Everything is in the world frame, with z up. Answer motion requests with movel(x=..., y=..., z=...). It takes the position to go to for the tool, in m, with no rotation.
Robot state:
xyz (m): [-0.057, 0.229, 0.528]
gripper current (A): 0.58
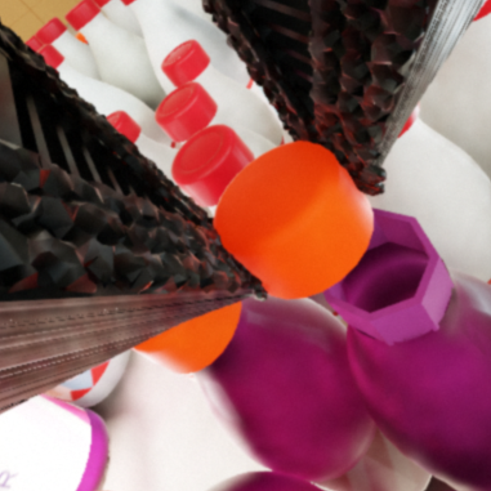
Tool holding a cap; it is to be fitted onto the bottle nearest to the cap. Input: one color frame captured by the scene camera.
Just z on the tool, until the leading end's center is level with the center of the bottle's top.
movel(x=-0.057, y=0.229, z=0.522)
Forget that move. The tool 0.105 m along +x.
movel(x=0.048, y=0.229, z=0.528)
